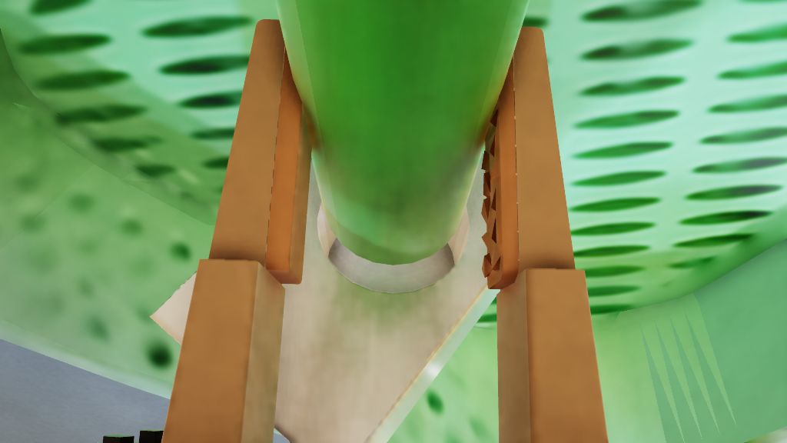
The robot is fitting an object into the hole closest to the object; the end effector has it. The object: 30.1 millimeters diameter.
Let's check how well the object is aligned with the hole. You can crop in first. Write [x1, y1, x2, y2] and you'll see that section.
[190, 10, 600, 420]
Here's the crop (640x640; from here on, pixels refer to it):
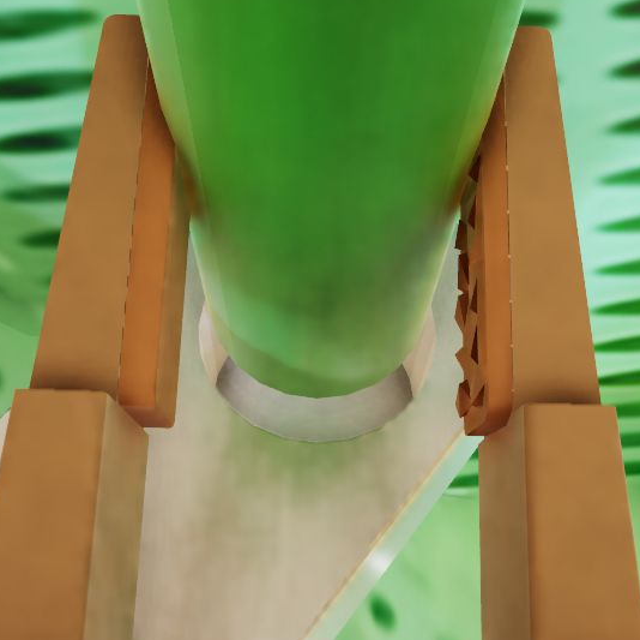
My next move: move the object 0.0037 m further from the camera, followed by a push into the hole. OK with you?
No. That move goes the wrong way. Swing the object's tail end 4 deg further from the camera, pivoting on its leading end. Shift the object 0.0037 m nearer to the camera. Then guide it straight in.
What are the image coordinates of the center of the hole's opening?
(317, 329)
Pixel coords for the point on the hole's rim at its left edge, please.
(198, 323)
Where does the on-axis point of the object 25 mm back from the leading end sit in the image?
(321, 199)
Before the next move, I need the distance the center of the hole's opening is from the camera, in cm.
12.9 cm
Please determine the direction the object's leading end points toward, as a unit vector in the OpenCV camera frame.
[-0.01, 0.39, 0.92]
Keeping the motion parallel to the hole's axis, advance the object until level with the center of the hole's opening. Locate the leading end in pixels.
(317, 306)
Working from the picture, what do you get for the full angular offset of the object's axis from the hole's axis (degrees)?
4
